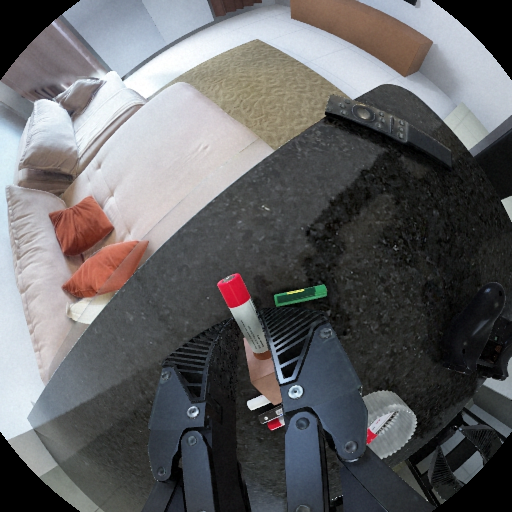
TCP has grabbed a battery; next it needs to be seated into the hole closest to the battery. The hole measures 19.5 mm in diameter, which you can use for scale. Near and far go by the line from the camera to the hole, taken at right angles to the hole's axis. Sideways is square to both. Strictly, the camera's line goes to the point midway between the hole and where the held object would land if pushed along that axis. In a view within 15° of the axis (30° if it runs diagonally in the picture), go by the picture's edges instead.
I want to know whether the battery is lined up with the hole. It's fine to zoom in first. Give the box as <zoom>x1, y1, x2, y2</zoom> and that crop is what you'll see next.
<zoom>170, 260, 290, 380</zoom>
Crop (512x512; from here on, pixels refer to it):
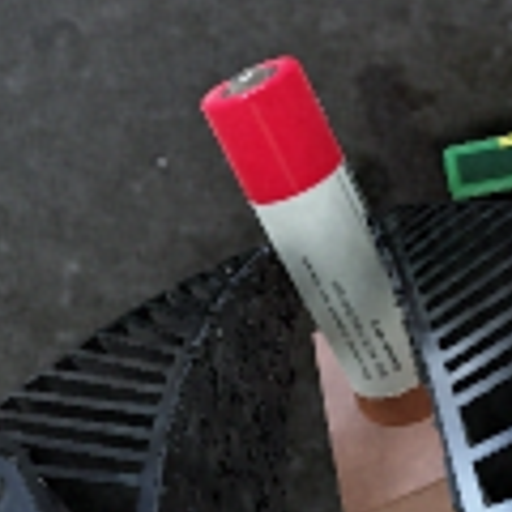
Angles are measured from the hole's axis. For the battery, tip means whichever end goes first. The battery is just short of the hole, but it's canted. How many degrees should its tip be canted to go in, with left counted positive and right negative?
-6°
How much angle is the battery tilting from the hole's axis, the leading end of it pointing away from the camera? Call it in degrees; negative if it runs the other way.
-8
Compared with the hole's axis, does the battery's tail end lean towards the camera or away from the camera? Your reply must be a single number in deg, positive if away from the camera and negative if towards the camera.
8
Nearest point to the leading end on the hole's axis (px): [409, 367]
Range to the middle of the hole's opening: 13.9 cm
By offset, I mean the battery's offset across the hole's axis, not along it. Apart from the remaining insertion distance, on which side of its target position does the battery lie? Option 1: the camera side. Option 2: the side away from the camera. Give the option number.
2
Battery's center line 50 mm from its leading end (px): [245, 75]
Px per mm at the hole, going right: 6.7
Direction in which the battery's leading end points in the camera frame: [0.40, 0.90, 0.18]
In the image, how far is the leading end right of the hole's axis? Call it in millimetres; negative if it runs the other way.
-2
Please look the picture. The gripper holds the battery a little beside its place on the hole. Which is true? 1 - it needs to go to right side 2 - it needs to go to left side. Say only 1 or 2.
1
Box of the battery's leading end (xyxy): [352, 338, 440, 399]
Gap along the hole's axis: 2 mm
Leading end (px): [395, 368]
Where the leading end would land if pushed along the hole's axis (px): [400, 374]
